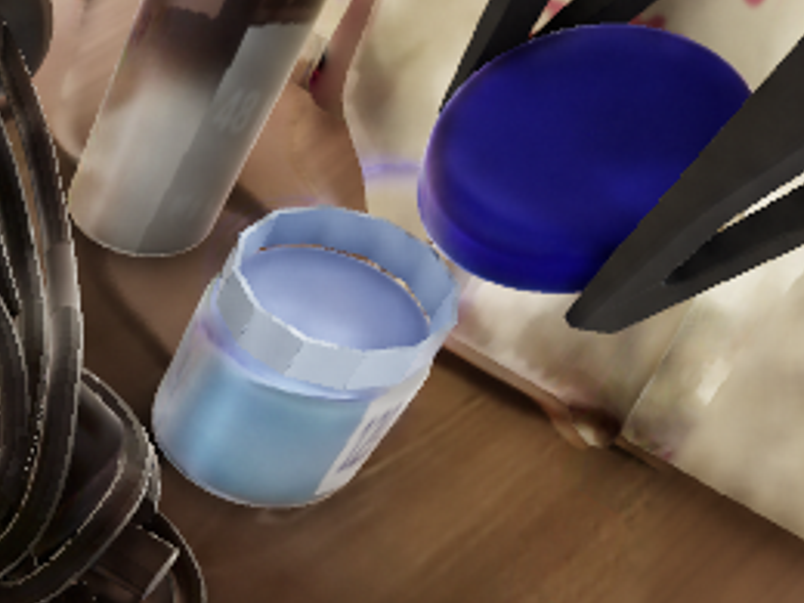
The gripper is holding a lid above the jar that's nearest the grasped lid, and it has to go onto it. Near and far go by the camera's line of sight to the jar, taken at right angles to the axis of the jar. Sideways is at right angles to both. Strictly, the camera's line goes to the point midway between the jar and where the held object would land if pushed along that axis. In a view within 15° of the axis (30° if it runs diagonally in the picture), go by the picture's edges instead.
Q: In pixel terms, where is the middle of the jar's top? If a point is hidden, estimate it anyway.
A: x=346, y=277
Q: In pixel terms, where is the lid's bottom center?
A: x=572, y=185
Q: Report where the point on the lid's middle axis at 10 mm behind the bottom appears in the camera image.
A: x=588, y=147
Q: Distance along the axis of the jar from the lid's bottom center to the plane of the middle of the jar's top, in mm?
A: 35 mm
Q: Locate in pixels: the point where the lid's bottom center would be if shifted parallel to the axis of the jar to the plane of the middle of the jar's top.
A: x=473, y=321
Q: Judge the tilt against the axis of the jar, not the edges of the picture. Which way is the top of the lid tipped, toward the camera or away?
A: toward
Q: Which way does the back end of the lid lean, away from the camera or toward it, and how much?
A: Toward the camera, 19 degrees.
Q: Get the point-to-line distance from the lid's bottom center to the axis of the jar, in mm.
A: 30 mm
